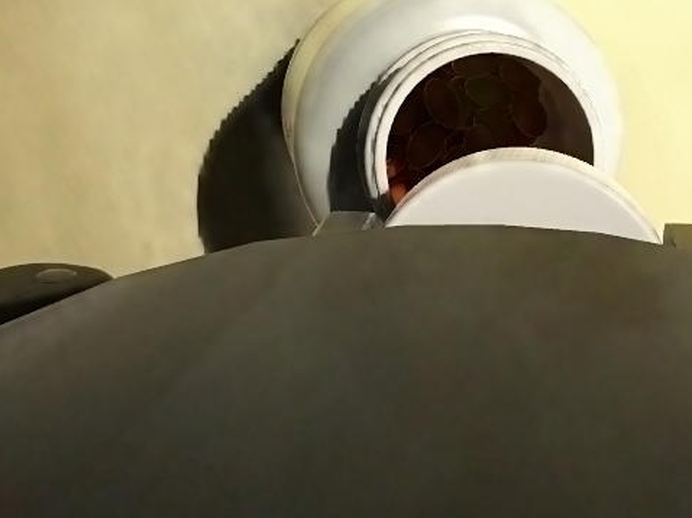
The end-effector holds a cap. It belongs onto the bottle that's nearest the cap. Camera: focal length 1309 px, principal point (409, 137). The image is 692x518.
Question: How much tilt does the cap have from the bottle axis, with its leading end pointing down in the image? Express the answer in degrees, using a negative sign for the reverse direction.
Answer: -1
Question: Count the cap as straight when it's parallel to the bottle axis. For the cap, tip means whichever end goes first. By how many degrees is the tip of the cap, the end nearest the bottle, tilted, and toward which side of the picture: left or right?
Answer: 13° to the right
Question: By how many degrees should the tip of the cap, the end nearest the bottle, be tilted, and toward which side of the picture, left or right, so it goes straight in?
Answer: 13° to the left
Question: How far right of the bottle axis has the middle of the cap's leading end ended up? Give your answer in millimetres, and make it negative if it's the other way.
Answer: -1
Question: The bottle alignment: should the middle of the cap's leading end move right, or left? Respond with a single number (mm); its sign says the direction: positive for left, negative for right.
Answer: -1
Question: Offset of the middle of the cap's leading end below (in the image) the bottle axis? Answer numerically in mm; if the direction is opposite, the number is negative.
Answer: 16
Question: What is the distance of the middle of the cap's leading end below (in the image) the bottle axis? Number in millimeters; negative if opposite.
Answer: 16
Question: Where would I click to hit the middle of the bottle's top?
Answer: (490, 158)
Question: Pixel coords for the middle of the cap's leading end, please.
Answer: (517, 297)
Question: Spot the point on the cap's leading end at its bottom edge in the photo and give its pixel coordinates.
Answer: (516, 444)
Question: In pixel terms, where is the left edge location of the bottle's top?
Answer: (373, 160)
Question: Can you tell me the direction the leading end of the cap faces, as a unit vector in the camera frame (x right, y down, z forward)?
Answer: [0.10, -0.12, 0.99]
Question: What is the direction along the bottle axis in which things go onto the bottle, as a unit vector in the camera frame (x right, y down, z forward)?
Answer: [-0.12, -0.10, 0.99]
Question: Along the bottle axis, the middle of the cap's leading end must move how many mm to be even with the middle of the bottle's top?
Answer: Can't tell exactly when looking along the axis: roughly 16 to 36 mm. A look from the side would settle it.
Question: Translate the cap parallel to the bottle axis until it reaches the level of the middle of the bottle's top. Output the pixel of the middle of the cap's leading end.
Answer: (486, 263)
